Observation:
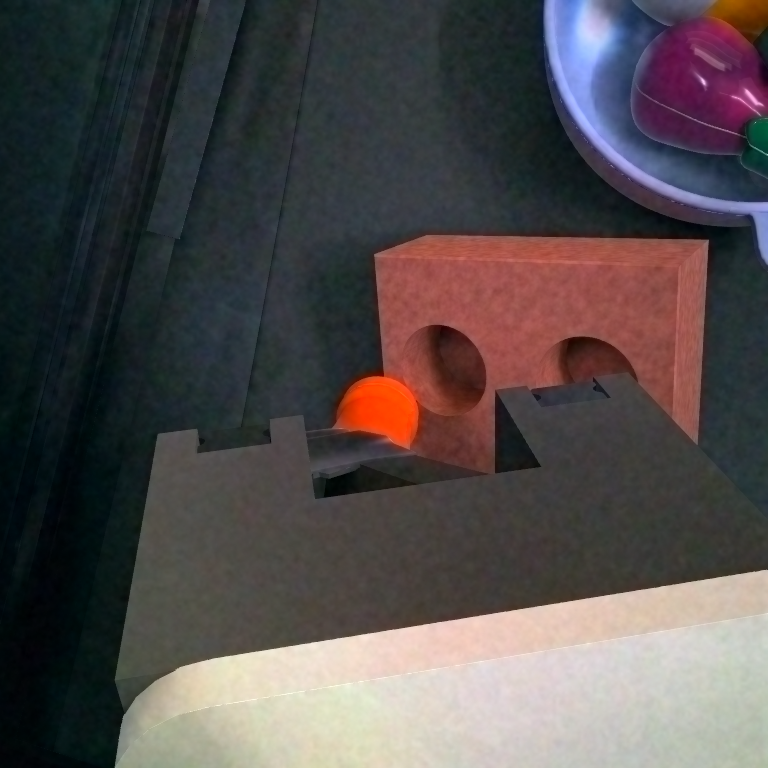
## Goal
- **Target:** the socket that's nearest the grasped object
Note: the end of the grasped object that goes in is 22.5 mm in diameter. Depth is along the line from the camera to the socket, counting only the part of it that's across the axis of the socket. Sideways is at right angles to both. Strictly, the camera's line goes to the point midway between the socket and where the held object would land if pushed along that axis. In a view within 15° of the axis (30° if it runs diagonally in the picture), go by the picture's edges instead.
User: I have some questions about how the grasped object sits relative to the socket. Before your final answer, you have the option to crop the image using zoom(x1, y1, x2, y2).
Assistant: zoom(300, 230, 570, 500)
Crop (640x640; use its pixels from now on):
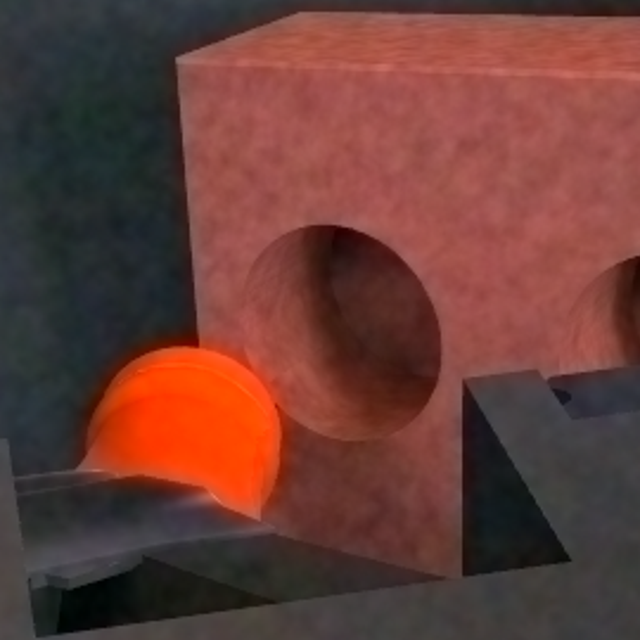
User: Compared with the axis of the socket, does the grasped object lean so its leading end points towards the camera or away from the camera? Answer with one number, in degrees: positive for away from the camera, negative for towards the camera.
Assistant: 14
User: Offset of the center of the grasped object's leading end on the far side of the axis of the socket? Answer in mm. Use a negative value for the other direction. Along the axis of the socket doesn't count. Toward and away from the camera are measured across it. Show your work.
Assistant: Leading end at (190,425), socket at (337,334)
Gap along the axis ≈ 36.7 mm
Pushed straight in, it lands at (344,324)
Its miss has a component of 11.0 px towards the camera
Scale that way ≈ 6.74 px/mm
Offset = 11.0 / 6.74 = 1.6 mm
Answer: -1.6
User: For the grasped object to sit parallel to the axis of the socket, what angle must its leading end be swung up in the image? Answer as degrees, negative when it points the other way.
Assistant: -19
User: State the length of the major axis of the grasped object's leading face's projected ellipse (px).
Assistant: 183
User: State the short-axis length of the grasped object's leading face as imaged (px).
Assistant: 157
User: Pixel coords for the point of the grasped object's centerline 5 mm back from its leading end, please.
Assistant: (183,448)
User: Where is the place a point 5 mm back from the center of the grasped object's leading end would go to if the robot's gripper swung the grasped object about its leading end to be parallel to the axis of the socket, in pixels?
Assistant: (166,441)
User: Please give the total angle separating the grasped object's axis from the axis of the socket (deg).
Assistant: 23
